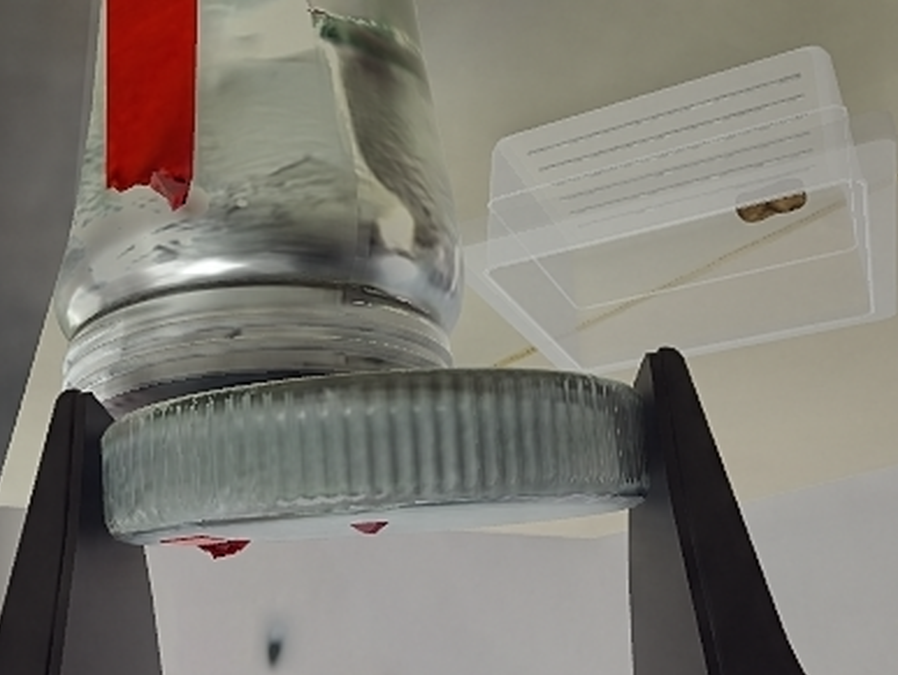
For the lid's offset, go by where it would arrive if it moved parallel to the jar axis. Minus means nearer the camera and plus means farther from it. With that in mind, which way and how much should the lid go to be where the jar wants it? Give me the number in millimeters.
+20 mm
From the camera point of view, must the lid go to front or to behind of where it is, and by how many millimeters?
To behind, 20 mm
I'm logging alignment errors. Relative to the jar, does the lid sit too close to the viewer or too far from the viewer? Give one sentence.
It sits too close to the viewer.
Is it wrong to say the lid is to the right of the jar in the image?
No
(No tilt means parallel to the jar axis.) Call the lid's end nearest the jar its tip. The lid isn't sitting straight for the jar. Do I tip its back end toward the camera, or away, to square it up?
Toward
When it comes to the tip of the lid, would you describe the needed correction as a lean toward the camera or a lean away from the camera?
Away
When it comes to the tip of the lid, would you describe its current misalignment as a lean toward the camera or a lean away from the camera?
Toward
